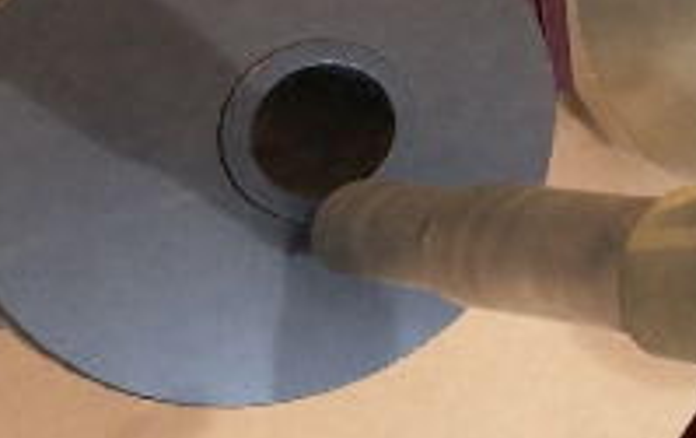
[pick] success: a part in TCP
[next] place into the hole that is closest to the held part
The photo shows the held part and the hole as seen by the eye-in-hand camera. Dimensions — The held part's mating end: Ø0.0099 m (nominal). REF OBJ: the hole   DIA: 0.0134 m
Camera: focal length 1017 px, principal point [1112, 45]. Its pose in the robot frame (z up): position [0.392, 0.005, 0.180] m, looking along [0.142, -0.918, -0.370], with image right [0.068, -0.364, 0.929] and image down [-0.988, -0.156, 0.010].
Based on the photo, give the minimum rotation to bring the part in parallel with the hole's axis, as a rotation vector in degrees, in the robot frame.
[1, 0, 0]
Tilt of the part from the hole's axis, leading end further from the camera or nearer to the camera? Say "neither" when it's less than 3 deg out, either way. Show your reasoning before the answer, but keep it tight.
Leading end at [357, 226]
30 mm back along its center line: [565, 253]
If it were straight, that would be at [568, 251]
The difference has a component of 2.4 px nearer to the camera
At about 9.09 px/mm, that's 2.4 / 9.09 = 0.3 mm
Its tail end leans asin(0.3 / 30) = 1° that way, so its leading end points further from the camera
Final answer: neither
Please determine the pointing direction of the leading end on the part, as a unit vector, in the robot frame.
[0.01, -0.01, -1.00]
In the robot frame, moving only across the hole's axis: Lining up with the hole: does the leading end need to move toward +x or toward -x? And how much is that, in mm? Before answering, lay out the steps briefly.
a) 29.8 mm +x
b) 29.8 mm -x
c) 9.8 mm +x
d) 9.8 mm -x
Move toward the bottom of the picture ≈ -9.6 mm, along [-1.00, 0.06, 0.00]
Move further from the camera ≈ -3.4 mm, along [-0.06, -1.00, 0.00]
x: -9.6 × -1.0 + -3.4 × -0.06 = 9.8 mm
Final answer: c
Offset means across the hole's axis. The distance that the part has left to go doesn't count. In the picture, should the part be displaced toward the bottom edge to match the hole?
No
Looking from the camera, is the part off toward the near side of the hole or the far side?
Far side
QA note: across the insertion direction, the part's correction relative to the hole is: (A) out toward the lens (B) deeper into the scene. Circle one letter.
A
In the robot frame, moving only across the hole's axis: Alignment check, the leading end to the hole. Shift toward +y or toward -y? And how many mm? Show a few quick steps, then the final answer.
Move toward the bottom of the picture ≈ -9.6 mm, along [-1.00, 0.06, 0.00]
Move further from the camera ≈ -3.4 mm, along [-0.06, -1.00, 0.00]
y: -9.6 × 0.06 + -3.4 × -1.0 = 2.8 mm
Final answer: +y, 2.8 mm
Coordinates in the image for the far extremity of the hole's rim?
[393, 138]
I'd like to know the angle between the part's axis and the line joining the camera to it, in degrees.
32 deg
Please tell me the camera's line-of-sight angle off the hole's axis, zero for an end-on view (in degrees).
31 deg
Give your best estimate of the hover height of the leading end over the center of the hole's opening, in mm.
2.9 mm
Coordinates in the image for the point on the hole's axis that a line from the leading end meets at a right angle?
[345, 131]
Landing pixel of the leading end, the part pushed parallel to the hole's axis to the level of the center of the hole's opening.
[339, 224]
